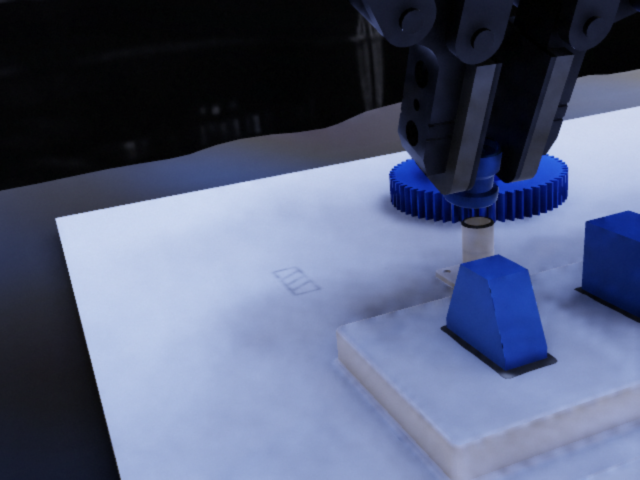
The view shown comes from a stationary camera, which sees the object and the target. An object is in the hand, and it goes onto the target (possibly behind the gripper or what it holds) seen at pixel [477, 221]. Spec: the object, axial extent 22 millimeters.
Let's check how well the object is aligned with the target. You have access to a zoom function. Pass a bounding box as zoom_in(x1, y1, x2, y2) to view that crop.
zoom_in(400, 160, 500, 260)
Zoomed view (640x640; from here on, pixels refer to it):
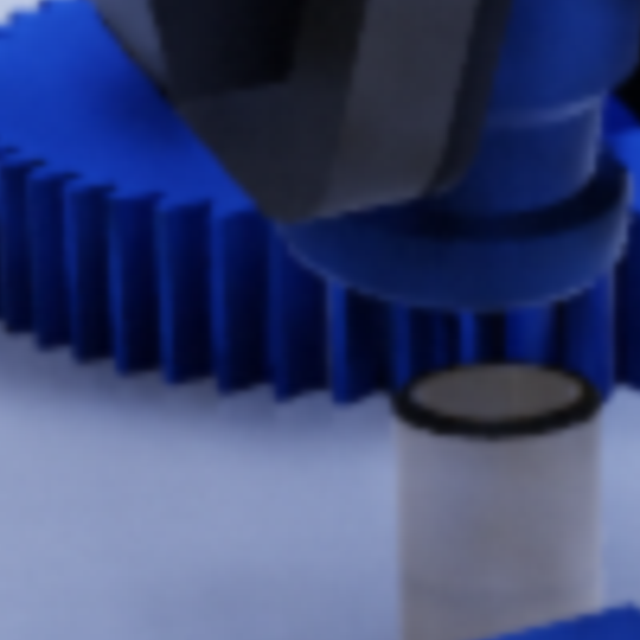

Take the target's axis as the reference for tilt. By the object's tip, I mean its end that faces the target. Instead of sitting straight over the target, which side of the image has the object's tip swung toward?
Left

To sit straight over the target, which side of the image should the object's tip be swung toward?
Right

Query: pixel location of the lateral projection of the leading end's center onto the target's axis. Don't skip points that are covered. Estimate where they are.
[494, 295]

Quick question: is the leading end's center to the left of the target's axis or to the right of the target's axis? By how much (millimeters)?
left, 2.0 mm

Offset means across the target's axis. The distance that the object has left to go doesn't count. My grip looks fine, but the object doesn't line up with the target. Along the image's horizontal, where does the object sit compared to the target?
To the left of it.

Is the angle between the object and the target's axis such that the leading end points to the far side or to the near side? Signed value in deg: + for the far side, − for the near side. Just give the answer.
11

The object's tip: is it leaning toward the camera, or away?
away

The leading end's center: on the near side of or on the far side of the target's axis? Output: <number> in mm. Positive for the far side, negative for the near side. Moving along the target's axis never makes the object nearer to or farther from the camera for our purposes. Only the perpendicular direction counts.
8.5

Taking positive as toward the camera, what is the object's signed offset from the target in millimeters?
-8.5 mm

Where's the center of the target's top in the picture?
[496, 391]

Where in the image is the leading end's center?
[444, 233]

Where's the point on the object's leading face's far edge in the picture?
[448, 152]

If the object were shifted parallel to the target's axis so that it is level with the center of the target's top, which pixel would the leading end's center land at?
[446, 325]

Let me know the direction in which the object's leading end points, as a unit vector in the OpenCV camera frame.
[-0.01, 0.85, 0.53]

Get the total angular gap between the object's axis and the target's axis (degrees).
13 degrees
